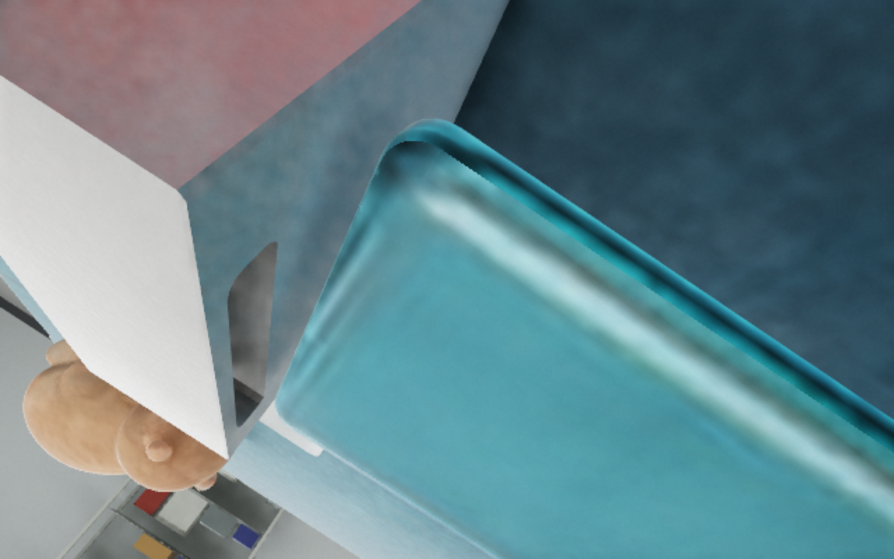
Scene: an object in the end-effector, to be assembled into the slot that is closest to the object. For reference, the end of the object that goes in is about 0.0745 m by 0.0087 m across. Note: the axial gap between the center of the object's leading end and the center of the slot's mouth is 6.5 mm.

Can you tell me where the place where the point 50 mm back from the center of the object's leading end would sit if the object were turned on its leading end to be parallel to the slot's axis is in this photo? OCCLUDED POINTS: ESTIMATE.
[577, 467]
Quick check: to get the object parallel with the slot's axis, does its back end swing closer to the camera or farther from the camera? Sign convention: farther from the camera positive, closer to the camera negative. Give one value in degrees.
-1
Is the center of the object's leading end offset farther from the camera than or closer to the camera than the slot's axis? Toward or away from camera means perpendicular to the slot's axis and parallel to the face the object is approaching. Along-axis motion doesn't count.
closer
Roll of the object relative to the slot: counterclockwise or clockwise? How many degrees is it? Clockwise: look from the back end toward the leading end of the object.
clockwise, 13 degrees
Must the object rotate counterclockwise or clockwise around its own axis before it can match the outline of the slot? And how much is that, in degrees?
counterclockwise, 13 degrees
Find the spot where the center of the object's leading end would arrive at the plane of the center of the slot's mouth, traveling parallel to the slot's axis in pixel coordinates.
[283, 276]
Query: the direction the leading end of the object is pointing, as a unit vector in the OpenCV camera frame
[-0.84, -0.54, -0.02]
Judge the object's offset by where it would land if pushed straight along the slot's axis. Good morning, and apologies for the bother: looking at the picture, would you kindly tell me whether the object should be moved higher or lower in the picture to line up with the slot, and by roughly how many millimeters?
Lower, by 15 mm
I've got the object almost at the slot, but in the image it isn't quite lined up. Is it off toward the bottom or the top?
top
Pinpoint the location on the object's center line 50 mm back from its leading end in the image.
[578, 463]
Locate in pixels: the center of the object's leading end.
[317, 299]
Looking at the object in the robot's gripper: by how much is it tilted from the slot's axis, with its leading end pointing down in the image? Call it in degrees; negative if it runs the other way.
1
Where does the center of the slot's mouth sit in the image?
[251, 362]
